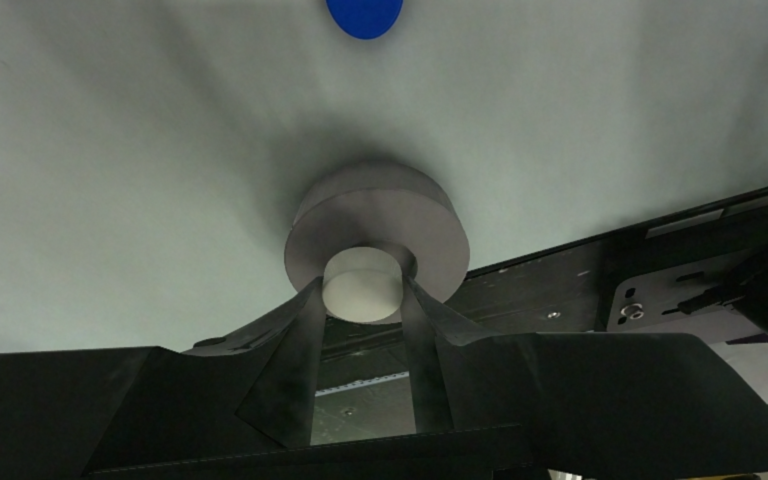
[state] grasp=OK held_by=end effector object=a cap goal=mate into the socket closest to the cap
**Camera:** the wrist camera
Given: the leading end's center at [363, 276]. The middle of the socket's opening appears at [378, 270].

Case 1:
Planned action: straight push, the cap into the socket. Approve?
Not yet. Move the cap 8.4 mm to the right and 2.4 mm away from the viewer. Then guide it straight in.
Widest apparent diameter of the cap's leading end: 77 px
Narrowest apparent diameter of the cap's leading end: 54 px
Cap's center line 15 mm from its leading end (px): [362, 297]
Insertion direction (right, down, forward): [-0.04, -0.61, 0.79]
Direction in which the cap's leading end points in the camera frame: [-0.04, -0.61, 0.79]
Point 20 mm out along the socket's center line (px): [378, 297]
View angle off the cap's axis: 46 deg
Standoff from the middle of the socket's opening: 7.1 mm
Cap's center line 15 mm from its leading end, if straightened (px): [362, 297]
